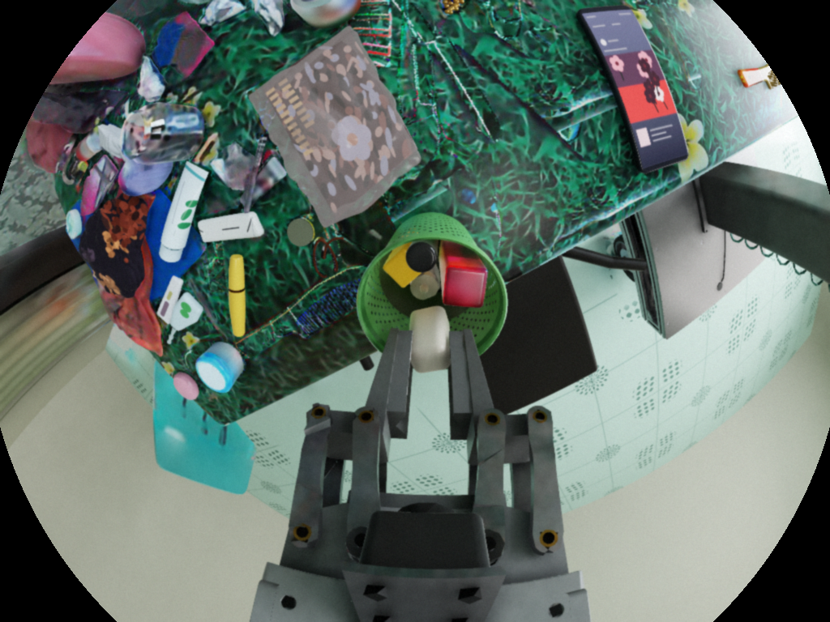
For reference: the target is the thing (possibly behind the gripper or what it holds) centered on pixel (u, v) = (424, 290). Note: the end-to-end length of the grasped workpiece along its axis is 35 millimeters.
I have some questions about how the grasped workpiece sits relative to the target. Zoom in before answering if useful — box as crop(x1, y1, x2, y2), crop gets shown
crop(380, 260, 480, 360)
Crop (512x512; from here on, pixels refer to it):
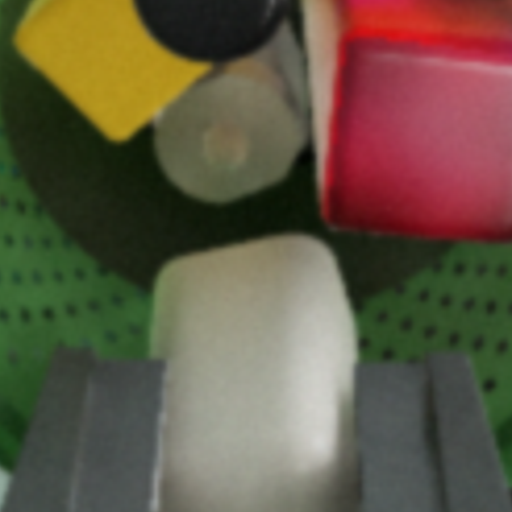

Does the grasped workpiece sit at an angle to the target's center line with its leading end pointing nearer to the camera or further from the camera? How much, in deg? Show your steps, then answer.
Leading end at [256, 307]
30 mm back along its center line: [254, 494]
If it were straight, that would be at [254, 447]
The difference has a component of 51.5 px further from the camera
At about 7.79 px/mm, that's 51.5 / 7.79 = 6.6 mm
Its back end leans asin(6.6 / 30) = 13° that way, so its leading end points nearer to the camera
Answer: nearer, 13°

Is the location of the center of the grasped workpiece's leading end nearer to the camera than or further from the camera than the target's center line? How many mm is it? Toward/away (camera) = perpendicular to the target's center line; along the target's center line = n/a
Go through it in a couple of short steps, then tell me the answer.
Leading end at [256, 307], target at [225, 156]
Gap along the axis ≈ 37.0 mm
Pushed straight on, it lands at [258, 181]
Its miss has a component of 24.3 px further from the camera
Scale that way ≈ 6.45 px/mm
Offset = 24.3 / 6.45 = 3.8 mm
Answer: further, 3.8 mm

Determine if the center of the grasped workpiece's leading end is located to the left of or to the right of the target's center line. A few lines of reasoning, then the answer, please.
Leading end at [256, 307], target at [225, 156]
Gap along the axis ≈ 37.0 mm
Pushed straight on, it lands at [258, 181]
Its miss has a component of 33.4 px to the right
Scale that way ≈ 7.11 px/mm
Offset = 33.4 / 7.11 = 4.7 mm
Answer: right
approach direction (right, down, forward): [0.05, -0.46, 0.89]
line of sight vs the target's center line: 23°
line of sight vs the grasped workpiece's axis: 42°
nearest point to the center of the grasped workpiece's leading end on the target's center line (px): [218, 278]
